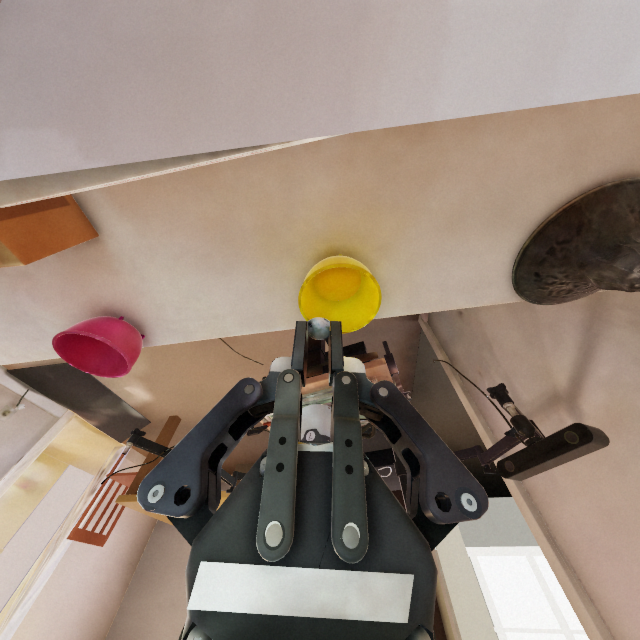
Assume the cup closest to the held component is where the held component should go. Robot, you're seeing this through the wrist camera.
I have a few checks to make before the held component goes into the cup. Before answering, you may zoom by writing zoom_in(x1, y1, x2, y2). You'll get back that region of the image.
zoom_in(220, 190, 430, 400)
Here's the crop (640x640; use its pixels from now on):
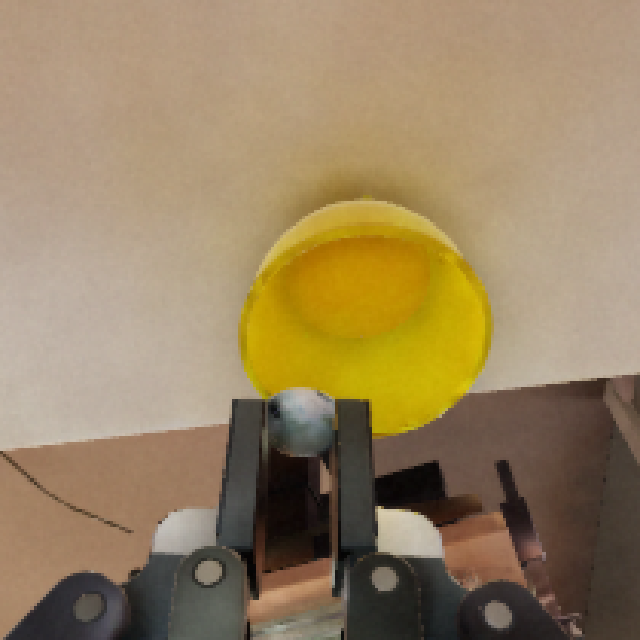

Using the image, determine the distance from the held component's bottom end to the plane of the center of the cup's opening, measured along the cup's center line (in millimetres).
12.0 mm

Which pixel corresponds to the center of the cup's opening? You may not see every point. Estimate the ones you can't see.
(364, 344)

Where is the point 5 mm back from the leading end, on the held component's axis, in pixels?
(302, 428)

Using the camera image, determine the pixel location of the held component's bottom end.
(302, 412)

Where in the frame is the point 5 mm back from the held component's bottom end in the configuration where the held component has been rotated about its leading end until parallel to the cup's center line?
(302, 427)

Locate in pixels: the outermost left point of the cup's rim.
(247, 349)

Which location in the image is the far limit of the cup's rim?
(364, 432)

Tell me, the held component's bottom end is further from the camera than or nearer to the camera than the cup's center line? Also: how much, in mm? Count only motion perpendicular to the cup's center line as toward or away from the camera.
Further, 9.8 mm

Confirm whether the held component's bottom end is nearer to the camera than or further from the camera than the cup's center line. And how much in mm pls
Further, 9.8 mm

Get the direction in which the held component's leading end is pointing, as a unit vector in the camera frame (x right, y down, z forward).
[0.02, -0.67, 0.74]

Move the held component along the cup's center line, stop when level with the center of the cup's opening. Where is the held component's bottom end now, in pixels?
(303, 380)

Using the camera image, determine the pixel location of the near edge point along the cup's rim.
(364, 235)
